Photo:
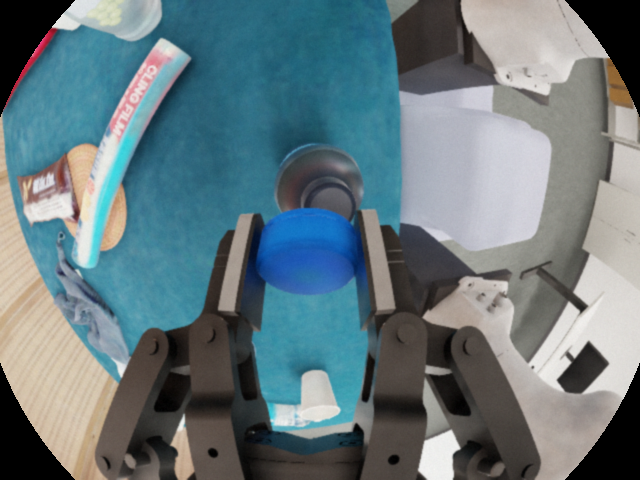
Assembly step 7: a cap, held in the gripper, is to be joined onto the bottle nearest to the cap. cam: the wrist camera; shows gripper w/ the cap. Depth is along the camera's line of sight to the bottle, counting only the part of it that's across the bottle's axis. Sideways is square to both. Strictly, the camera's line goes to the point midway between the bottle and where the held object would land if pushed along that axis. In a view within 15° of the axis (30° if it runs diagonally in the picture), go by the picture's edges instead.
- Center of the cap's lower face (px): (308, 240)
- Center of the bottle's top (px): (331, 209)
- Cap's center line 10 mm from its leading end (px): (308, 263)
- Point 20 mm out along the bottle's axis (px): (339, 223)
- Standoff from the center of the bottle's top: 35.5 mm
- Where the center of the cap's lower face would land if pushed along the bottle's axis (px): (302, 209)
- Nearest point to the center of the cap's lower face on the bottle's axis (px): (347, 239)
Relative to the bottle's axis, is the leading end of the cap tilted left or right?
Right
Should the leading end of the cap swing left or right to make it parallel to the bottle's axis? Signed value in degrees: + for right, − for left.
-14
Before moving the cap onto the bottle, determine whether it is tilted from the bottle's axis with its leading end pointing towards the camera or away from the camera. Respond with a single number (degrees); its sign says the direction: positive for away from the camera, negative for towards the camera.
-22
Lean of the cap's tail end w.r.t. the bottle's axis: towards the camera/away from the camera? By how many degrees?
22° away
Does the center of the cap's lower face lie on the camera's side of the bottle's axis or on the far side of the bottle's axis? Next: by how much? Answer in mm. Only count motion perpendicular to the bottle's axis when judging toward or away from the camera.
5.6 mm to the camera's side
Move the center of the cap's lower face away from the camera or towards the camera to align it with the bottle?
Away
